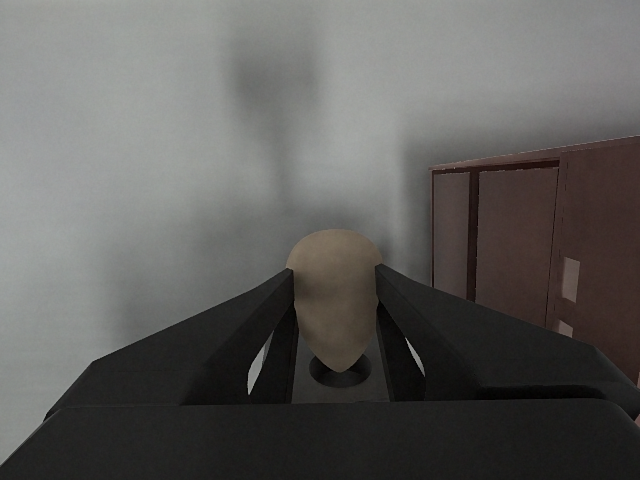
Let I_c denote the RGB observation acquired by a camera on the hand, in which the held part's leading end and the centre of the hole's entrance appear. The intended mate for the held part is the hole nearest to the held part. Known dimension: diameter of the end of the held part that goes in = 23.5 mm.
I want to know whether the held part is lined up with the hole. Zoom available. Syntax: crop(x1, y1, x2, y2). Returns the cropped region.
crop(140, 120, 440, 420)
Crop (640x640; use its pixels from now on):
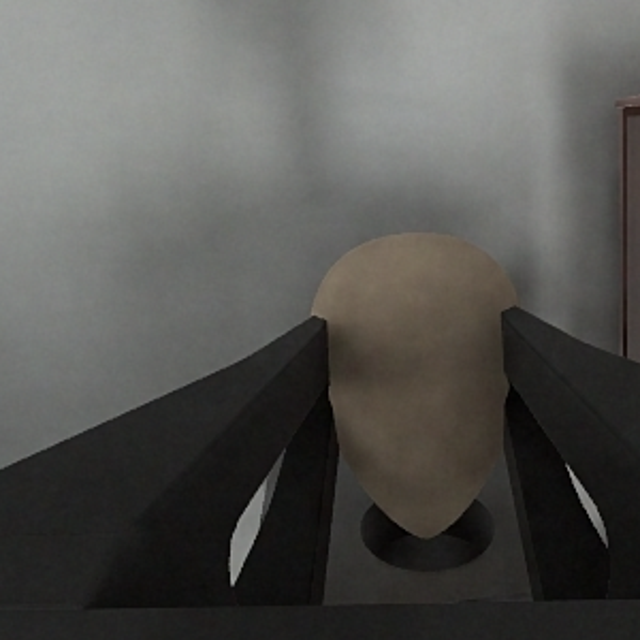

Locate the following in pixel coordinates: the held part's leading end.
(426, 537)

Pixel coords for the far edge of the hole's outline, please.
(425, 485)

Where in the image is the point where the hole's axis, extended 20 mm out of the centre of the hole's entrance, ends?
(422, 430)

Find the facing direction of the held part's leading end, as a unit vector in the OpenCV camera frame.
[0.05, 1.00, 0.02]

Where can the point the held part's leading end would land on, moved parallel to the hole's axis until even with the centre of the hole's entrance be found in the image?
(426, 543)

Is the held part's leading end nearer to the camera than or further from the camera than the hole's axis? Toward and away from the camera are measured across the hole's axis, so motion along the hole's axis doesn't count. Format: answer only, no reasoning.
Nearer

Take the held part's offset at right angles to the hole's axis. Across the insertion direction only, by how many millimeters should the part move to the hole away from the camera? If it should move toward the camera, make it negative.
+5.6 mm

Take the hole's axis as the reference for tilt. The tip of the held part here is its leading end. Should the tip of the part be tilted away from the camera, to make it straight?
Yes

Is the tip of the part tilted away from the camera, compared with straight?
No

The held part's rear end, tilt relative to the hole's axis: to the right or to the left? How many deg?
0°
